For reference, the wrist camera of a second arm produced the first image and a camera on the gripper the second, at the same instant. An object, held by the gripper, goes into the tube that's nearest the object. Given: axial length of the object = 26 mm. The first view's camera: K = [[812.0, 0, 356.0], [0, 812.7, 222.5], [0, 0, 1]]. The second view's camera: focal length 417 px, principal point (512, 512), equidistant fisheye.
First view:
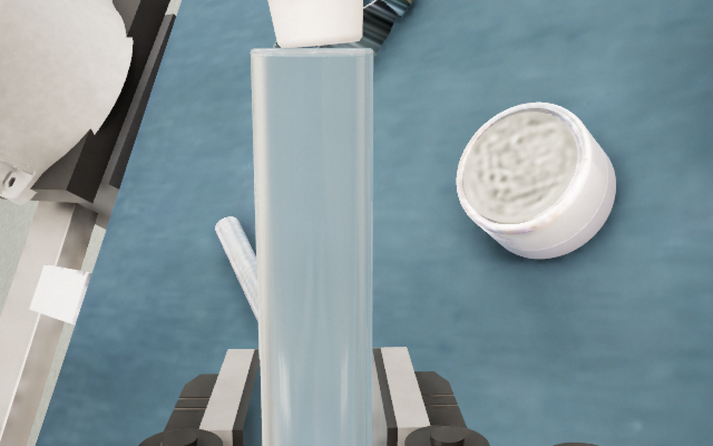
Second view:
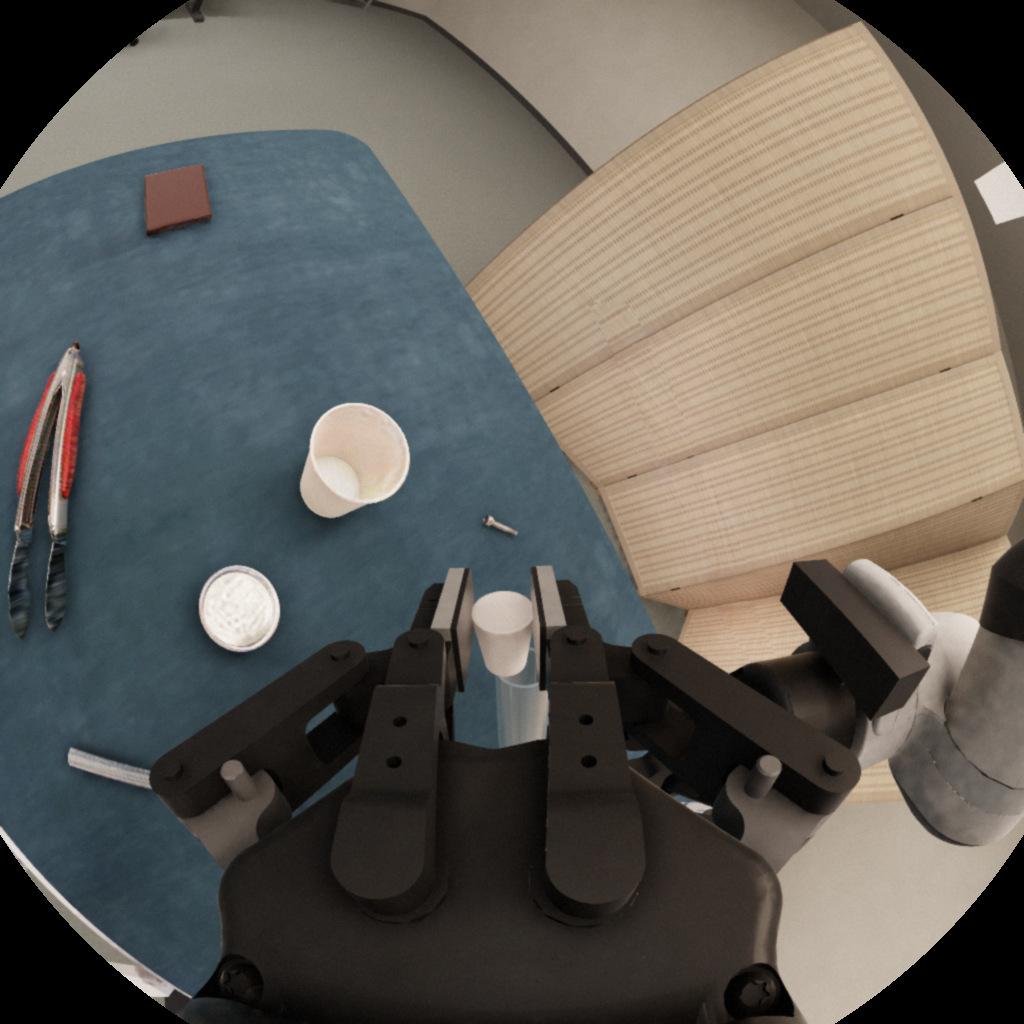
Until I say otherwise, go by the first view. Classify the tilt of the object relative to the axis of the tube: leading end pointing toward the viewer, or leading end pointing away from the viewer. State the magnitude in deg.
toward, 1.2°

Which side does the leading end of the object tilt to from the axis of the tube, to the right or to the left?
right

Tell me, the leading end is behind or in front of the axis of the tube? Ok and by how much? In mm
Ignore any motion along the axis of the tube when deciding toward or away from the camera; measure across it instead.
behind, 6.5 mm

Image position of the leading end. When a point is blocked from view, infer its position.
(320, 44)

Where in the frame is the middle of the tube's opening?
(312, 48)

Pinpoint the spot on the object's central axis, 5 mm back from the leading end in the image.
(317, 15)

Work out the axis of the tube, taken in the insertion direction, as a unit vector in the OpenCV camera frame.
[0.00, 0.98, 0.21]

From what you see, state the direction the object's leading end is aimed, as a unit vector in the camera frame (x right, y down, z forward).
[0.09, 0.98, 0.19]

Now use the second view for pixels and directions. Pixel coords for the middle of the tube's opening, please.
(523, 665)

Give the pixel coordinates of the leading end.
(505, 661)

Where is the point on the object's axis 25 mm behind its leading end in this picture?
(503, 613)

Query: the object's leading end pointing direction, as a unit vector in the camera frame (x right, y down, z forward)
[0.02, 0.87, 0.50]

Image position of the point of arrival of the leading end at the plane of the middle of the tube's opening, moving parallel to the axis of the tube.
(505, 663)

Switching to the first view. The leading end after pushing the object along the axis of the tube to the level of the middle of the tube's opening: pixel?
(320, 48)

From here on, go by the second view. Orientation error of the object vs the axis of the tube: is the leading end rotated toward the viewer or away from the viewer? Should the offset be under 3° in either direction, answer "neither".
away

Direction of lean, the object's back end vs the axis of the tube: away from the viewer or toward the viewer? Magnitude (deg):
toward, 5.1°
